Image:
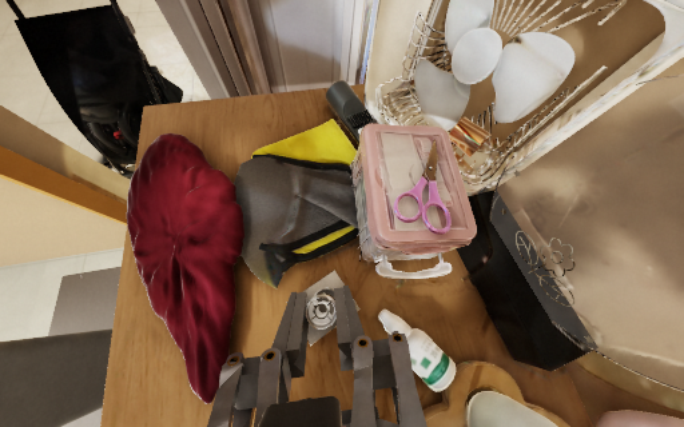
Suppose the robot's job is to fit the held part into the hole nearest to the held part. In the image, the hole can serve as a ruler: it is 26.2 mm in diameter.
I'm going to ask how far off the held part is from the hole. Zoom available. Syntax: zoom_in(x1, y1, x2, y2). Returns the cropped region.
zoom_in(220, 220, 360, 360)
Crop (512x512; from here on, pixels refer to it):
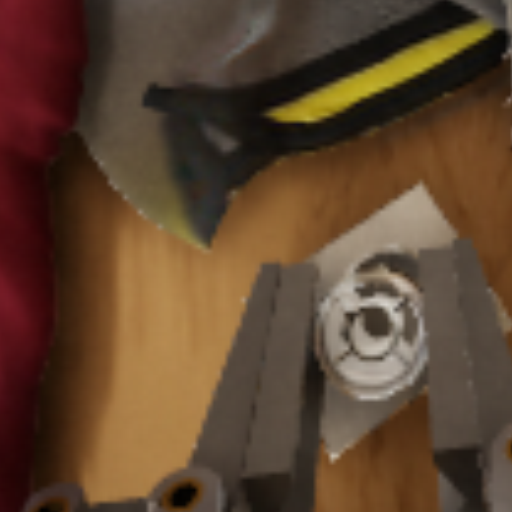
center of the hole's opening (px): (390, 301)
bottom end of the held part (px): (379, 319)
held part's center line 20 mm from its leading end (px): (375, 327)
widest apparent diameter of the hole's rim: 114 px
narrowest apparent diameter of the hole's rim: 106 px
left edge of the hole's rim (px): (337, 301)
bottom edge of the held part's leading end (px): (377, 376)
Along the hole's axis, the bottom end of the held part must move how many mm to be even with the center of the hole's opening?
Can't tell exactly from nearly end-on: about 0 to 16 mm. A side view would settle it.
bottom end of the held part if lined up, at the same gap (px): (390, 301)
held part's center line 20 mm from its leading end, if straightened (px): (376, 320)
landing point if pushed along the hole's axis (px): (379, 319)
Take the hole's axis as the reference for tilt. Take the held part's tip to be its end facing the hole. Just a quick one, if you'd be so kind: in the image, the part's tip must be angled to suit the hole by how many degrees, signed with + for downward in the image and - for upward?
+4°
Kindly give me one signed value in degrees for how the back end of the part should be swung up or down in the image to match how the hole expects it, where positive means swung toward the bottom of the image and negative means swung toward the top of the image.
-4°
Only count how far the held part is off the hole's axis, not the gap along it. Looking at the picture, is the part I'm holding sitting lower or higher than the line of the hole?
lower
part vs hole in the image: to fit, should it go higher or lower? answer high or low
high
